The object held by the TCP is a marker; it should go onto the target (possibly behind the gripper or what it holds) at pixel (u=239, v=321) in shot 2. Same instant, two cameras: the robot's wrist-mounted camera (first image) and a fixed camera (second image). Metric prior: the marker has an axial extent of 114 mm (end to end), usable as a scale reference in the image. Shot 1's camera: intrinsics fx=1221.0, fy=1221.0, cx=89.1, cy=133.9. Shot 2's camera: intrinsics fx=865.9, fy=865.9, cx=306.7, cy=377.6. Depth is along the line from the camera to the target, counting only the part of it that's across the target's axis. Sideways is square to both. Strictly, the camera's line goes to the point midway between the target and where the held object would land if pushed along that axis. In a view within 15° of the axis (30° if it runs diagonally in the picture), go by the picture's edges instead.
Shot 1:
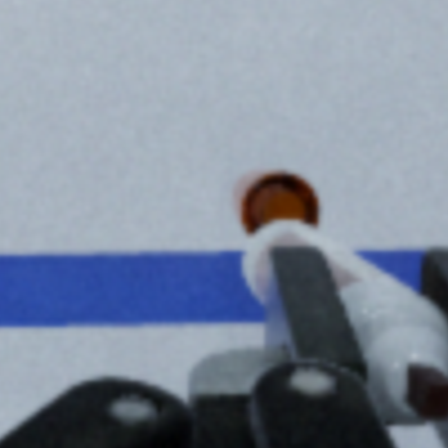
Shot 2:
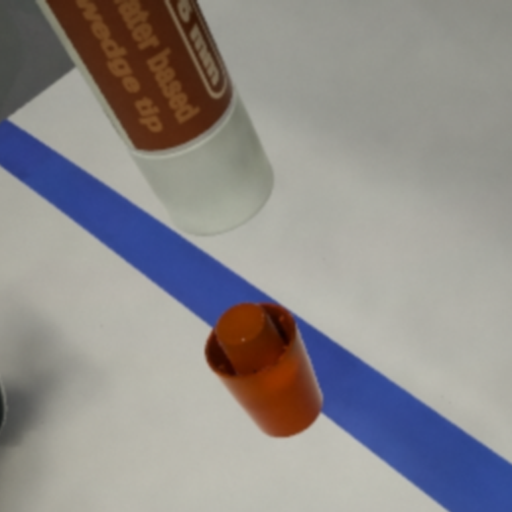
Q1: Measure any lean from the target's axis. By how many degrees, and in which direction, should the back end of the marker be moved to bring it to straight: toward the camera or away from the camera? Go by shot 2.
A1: 5°, away from the camera
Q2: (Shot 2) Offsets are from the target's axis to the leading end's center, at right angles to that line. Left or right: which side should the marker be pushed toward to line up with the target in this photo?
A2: left
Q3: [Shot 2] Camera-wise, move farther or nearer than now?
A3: Farther
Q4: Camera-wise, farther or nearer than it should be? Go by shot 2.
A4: Nearer
